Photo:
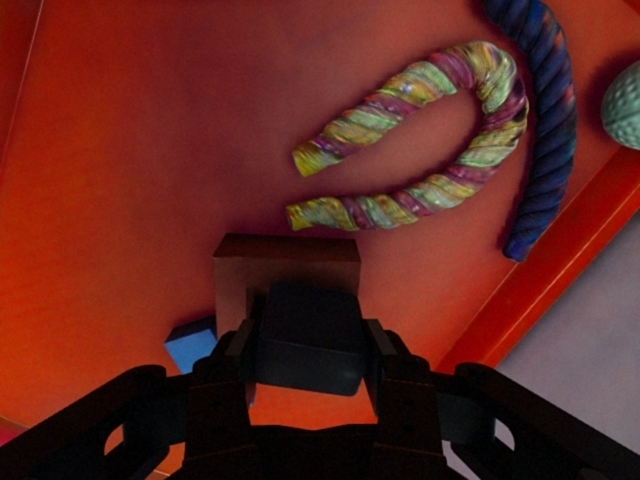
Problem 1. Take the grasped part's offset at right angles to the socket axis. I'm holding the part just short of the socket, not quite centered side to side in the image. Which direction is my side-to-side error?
Rightward.
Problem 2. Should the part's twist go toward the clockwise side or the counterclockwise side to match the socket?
counterclockwise
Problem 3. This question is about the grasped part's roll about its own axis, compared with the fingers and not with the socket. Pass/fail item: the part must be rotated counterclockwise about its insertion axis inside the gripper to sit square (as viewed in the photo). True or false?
True
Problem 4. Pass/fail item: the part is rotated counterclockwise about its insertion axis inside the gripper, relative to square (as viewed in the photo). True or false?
False
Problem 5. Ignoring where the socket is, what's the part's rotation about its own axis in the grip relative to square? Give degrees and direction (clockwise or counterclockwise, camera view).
11° clockwise
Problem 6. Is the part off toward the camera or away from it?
toward
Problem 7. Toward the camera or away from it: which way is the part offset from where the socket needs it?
Toward
